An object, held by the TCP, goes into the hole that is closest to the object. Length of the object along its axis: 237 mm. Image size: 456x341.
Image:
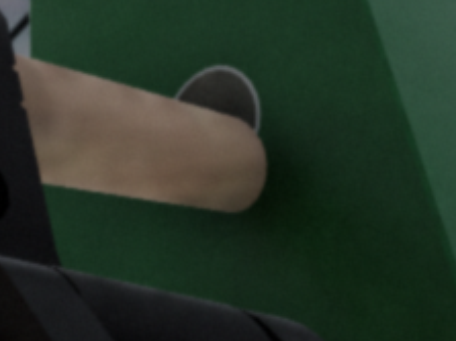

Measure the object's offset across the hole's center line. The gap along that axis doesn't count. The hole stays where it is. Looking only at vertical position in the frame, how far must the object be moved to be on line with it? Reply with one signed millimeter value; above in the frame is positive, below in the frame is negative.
+3.1 mm
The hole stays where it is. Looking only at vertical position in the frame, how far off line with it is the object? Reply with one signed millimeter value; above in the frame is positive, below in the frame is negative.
-3.1 mm
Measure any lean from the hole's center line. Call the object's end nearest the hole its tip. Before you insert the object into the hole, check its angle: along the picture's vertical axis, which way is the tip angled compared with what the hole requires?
Up
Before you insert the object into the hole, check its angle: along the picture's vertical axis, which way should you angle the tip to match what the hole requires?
Down
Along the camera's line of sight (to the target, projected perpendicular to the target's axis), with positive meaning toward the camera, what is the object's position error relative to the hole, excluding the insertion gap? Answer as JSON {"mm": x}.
{"mm": 10.9}
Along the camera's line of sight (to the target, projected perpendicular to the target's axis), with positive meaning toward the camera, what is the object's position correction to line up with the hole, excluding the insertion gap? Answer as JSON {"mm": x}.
{"mm": -10.9}
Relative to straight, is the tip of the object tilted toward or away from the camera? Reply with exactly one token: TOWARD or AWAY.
AWAY
